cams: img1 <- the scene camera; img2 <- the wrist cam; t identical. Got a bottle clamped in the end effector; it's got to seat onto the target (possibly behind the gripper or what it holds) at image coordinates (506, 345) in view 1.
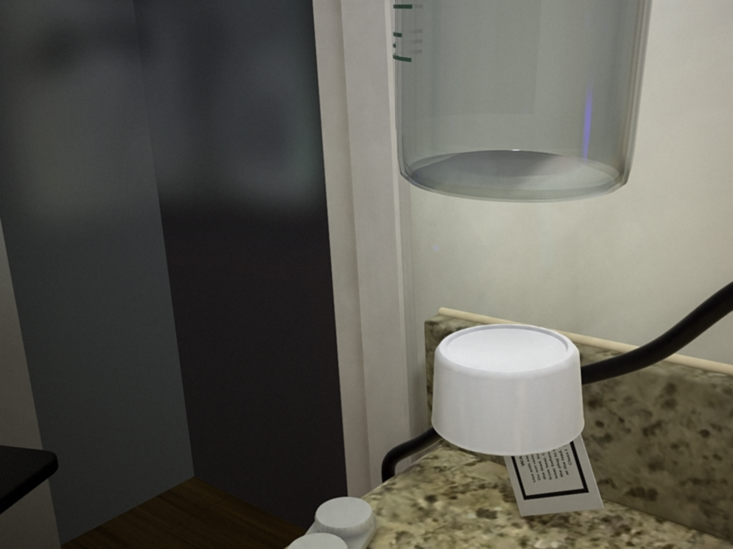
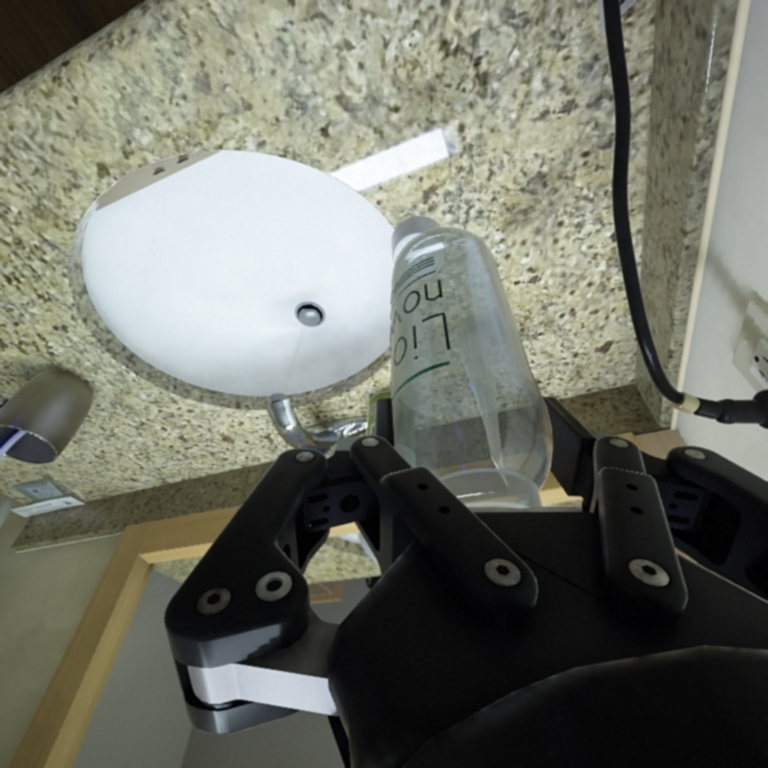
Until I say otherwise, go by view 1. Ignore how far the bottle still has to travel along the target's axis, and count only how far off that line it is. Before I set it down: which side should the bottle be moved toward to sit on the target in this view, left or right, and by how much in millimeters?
Left, 1.6 millimeters

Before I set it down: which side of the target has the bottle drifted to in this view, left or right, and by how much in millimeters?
Right, 1.6 millimeters

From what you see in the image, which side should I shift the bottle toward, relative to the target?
The left

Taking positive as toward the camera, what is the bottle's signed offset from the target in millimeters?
-15.9 mm

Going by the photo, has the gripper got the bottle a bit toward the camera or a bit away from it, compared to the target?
A bit away from the camera, 15.9 mm.

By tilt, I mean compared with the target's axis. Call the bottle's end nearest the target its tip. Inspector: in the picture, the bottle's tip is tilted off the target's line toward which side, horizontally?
Left

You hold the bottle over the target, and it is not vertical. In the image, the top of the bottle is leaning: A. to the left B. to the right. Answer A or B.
B

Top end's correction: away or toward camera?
away

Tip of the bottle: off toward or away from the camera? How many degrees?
Away, 2°
